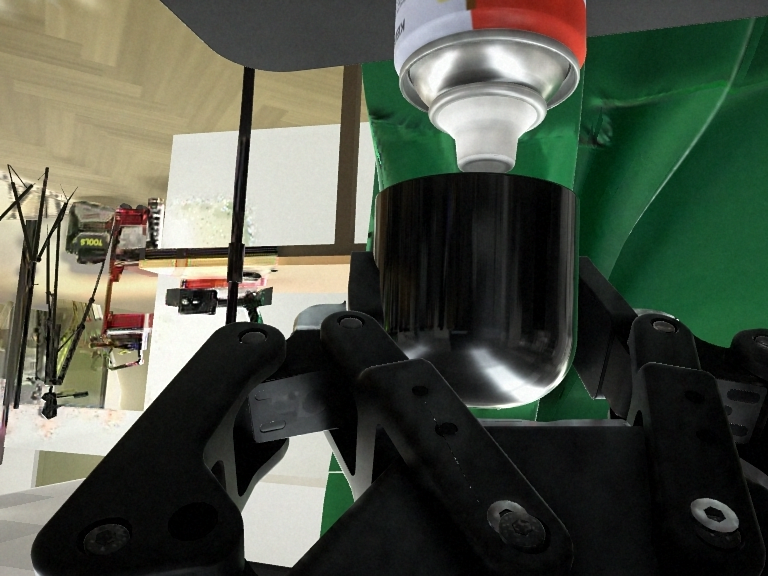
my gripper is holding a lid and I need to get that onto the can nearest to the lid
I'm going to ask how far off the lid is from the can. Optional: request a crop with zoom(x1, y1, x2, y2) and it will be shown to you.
zoom(350, 60, 720, 430)
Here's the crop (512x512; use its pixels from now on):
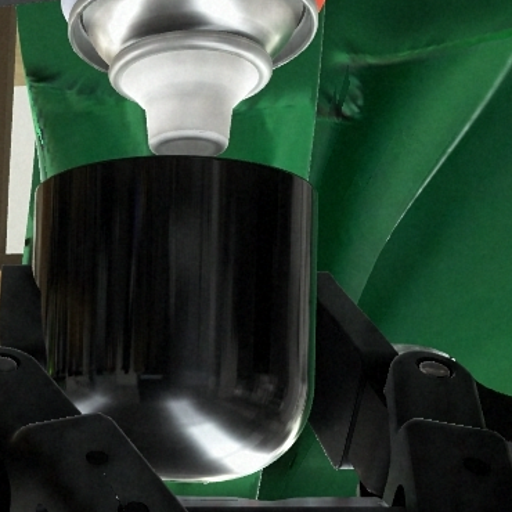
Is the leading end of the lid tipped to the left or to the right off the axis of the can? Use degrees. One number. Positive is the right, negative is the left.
0
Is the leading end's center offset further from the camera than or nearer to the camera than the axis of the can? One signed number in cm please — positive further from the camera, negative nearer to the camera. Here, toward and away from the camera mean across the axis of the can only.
-0.38
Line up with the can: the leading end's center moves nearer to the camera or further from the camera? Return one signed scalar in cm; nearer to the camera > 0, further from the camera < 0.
-0.38
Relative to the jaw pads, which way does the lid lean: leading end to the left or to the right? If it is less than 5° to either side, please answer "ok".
ok
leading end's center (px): (173, 200)
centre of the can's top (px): (188, 149)
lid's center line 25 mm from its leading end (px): (169, 329)
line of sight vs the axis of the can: 71°
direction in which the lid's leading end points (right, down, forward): [0.05, -0.99, 0.15]
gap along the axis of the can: 1.16 cm
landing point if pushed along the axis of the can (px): (174, 142)
